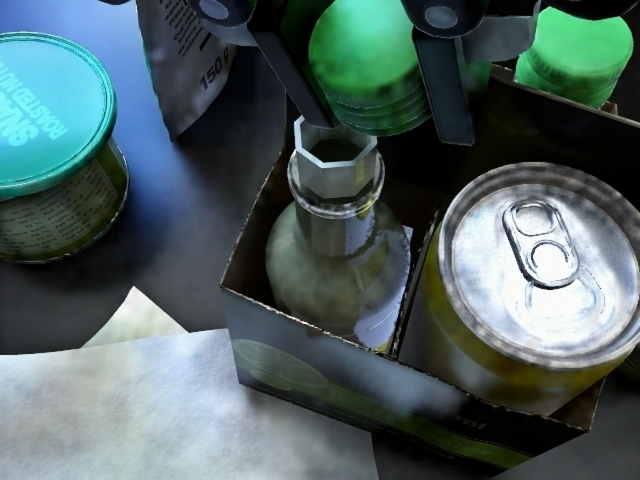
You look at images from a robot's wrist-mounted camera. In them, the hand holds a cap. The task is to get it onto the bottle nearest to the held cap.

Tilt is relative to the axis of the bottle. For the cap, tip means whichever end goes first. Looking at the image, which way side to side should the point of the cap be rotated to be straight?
Left
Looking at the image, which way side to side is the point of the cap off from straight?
Right
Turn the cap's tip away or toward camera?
toward
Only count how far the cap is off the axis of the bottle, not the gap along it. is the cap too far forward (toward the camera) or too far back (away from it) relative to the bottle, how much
too far forward, 1.4 mm
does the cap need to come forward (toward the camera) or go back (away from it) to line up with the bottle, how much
back, 1.4 mm
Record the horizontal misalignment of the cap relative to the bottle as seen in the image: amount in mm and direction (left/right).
11.6 mm right
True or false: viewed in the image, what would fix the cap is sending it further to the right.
False
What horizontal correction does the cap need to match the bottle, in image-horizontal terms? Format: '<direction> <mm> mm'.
left 11.6 mm
